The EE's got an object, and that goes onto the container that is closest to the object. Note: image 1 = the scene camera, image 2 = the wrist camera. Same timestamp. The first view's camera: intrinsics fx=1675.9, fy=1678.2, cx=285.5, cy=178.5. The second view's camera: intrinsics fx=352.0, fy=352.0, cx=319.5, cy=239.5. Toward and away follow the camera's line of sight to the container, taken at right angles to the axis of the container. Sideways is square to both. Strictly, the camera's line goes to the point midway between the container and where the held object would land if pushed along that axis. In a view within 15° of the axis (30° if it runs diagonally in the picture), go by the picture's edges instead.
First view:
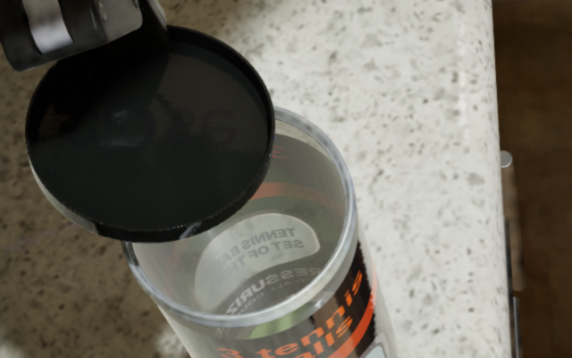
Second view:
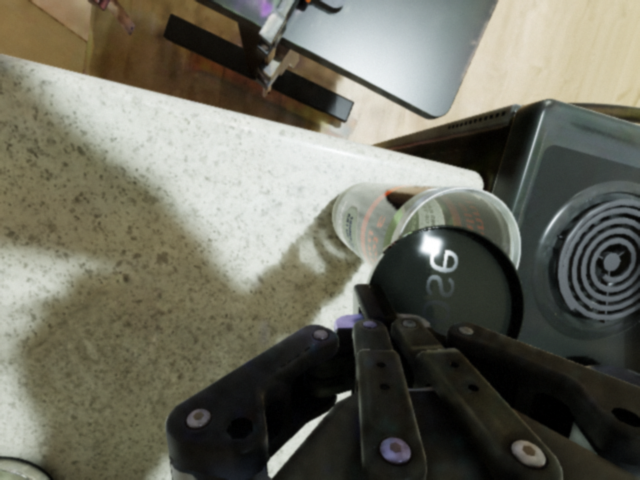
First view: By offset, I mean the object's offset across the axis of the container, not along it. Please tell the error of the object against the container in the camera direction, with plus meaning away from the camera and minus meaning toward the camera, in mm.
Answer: +24.0 mm
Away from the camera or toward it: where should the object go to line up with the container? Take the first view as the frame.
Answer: Toward it
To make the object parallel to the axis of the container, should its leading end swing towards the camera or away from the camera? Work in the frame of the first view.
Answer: away
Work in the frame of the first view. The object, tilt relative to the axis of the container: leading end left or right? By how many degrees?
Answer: left, 13 degrees
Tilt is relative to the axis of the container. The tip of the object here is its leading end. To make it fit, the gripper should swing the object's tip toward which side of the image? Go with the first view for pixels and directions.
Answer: Right
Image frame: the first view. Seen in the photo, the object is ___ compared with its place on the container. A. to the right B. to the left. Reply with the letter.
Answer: B
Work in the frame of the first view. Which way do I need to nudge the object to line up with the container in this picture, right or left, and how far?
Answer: Right, 13.4 mm
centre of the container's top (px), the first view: (234,206)
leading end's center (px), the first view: (151,137)
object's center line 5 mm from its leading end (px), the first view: (150,128)
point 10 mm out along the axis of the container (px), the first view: (227,194)
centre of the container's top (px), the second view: (459,256)
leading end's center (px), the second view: (440,303)
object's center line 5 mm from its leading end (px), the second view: (444,305)
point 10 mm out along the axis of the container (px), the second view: (469,260)
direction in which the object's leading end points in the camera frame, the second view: [-0.05, 0.02, 1.00]
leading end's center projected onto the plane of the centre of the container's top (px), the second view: (422,290)
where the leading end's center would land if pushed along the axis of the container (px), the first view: (166,166)
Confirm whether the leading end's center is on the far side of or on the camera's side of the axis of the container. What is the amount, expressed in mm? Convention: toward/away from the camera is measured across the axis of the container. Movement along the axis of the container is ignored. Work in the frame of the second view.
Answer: camera's side, 8.5 mm
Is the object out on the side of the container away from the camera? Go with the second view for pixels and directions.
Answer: No
